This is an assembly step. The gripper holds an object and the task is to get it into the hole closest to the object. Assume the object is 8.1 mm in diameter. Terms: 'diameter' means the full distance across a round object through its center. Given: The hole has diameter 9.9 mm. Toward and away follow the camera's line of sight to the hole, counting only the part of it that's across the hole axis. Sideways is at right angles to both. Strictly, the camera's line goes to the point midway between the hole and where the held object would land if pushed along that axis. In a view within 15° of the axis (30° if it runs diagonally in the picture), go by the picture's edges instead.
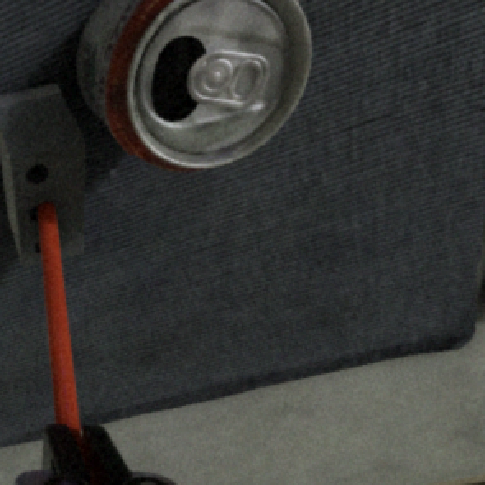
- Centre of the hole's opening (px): (39, 213)
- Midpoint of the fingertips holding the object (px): (72, 452)
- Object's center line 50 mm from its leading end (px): (54, 290)
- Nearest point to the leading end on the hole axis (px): (40, 214)
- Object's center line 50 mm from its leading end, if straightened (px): (74, 286)

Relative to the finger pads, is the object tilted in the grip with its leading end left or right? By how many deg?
0.0°

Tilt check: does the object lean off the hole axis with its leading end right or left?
Right
